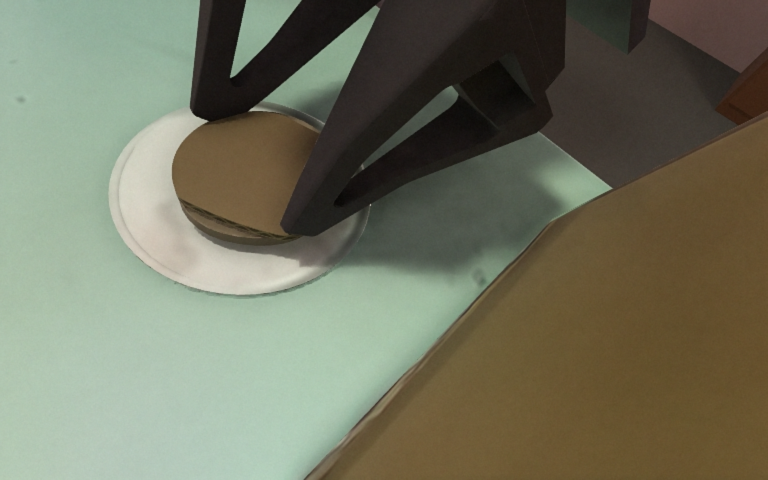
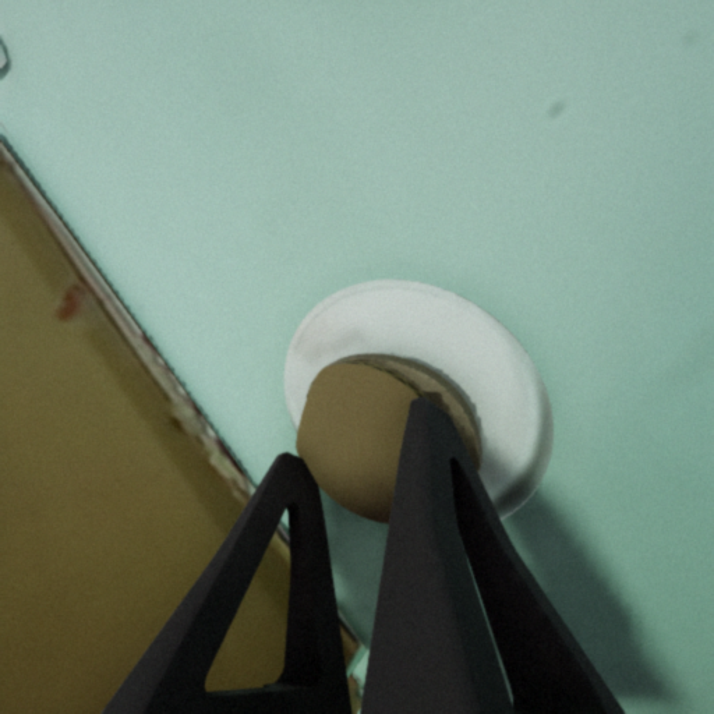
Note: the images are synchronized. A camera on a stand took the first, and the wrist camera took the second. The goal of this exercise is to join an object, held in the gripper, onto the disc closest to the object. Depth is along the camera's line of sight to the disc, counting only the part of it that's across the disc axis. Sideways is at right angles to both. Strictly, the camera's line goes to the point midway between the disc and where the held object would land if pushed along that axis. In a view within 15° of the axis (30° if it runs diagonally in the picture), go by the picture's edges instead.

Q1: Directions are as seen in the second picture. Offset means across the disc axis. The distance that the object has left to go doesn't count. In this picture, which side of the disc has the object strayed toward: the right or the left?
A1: It has strayed toward the left.
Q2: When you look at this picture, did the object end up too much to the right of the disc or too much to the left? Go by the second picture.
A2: left
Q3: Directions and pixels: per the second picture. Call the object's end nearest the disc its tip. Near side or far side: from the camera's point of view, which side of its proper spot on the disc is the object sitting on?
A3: Far side
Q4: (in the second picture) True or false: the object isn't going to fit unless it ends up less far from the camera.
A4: True
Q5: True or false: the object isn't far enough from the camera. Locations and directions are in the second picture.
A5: False
